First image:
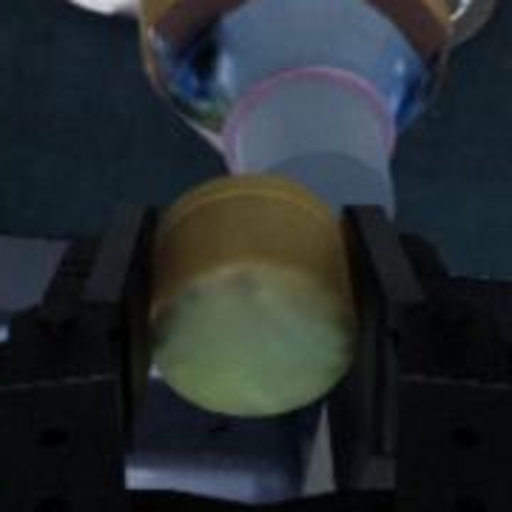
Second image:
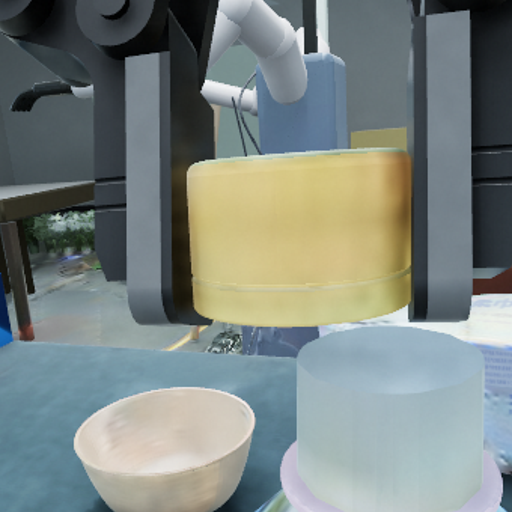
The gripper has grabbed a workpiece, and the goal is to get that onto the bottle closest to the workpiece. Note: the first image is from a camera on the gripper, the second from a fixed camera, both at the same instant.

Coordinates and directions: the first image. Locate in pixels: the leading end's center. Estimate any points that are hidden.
(248, 250)

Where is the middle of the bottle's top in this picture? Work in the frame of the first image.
(318, 211)

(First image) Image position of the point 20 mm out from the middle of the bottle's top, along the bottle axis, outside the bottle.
(329, 297)

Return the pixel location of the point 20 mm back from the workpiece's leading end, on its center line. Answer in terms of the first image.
(251, 340)

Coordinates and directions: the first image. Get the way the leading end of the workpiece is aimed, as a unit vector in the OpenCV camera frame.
[-0.01, -0.44, 0.90]

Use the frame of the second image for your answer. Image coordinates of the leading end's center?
(300, 300)

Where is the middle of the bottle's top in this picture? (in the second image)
(387, 354)

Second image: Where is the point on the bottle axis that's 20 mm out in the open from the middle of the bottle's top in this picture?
(386, 222)

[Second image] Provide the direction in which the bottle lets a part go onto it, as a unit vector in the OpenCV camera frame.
[0.08, 0.95, 0.29]

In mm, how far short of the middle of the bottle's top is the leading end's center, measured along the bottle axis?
9 mm

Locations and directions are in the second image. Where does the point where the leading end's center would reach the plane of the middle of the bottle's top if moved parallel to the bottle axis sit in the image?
(303, 355)

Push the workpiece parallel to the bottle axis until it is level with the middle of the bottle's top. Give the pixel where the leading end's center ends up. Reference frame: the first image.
(247, 214)

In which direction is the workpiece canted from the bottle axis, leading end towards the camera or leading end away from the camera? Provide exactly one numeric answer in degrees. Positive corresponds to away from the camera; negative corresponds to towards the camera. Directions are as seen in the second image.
-4.4

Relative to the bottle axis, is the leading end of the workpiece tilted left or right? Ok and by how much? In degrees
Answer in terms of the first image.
left, 0.4°
